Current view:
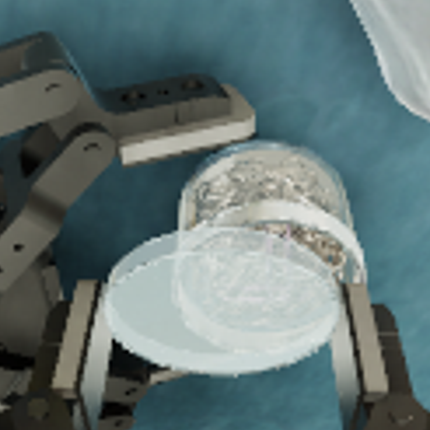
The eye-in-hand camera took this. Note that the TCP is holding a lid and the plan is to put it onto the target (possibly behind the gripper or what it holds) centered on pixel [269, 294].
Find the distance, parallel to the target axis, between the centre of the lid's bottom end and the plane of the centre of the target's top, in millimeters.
13 mm
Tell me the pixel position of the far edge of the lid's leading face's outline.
(227, 354)
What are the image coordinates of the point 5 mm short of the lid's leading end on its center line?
(221, 316)
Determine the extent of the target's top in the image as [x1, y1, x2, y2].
[171, 219, 366, 355]
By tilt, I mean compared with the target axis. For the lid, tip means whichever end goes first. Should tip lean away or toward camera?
away
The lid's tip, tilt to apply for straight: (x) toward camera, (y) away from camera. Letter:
y
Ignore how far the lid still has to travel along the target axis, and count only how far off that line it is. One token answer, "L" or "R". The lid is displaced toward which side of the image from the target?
L
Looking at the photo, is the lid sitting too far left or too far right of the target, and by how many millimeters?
Too far left, 13 mm
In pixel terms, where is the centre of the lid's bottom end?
(221, 300)
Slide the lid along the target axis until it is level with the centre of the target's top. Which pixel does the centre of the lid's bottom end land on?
(222, 267)
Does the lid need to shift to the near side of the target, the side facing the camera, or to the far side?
far
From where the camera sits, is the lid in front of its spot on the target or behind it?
in front
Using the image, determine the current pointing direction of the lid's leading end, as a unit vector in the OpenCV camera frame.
[0.03, -0.77, 0.64]
